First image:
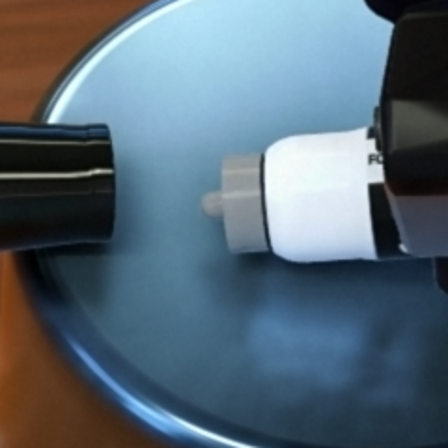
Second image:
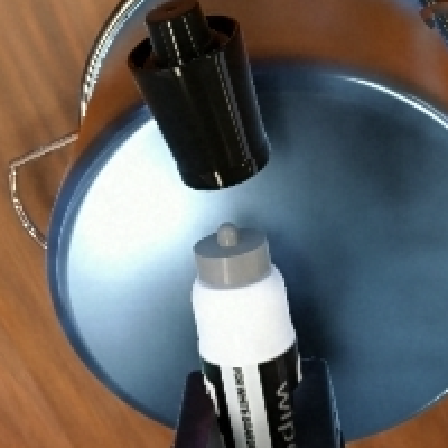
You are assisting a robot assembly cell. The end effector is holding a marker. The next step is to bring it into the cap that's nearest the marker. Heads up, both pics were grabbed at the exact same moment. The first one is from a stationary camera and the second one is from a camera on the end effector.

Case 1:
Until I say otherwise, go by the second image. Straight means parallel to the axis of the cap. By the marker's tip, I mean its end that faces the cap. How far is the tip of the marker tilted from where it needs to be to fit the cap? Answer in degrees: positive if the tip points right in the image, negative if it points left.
+9°
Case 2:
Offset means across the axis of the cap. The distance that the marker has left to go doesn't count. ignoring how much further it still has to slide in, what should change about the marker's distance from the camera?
make it closer
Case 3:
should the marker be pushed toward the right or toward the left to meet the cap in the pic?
toward the right
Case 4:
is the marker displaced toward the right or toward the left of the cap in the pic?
toward the left
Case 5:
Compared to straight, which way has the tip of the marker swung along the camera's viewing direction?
Away from the camera
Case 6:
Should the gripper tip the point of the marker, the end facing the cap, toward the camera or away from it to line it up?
Toward the camera
